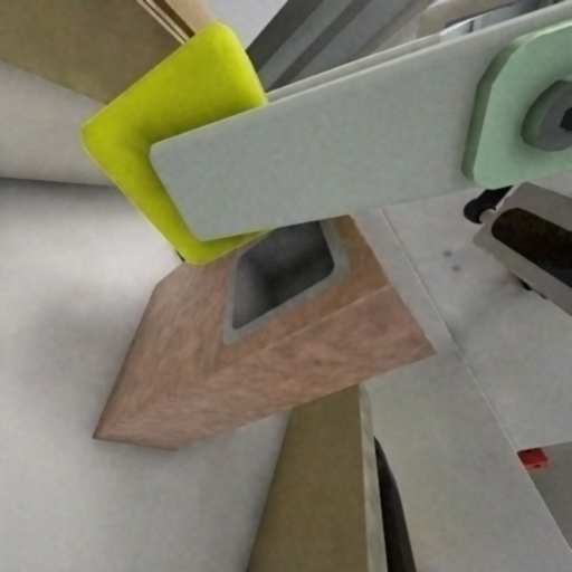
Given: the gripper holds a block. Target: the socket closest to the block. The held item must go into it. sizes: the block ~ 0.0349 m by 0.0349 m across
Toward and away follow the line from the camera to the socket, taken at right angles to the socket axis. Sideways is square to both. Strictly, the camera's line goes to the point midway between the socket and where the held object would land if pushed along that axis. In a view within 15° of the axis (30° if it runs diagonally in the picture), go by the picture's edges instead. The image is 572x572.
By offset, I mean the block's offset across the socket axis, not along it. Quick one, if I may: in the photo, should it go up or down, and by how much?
Down, 5.5 mm
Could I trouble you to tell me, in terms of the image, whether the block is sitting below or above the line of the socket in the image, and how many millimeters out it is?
Above, 5.5 mm
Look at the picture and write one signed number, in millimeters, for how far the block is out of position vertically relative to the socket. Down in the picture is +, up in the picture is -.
-5.5 mm
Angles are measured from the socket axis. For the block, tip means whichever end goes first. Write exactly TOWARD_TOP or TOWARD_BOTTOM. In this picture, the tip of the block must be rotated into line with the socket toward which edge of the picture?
TOWARD_TOP
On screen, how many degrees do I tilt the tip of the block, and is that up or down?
13°, up
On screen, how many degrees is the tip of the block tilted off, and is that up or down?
13°, down
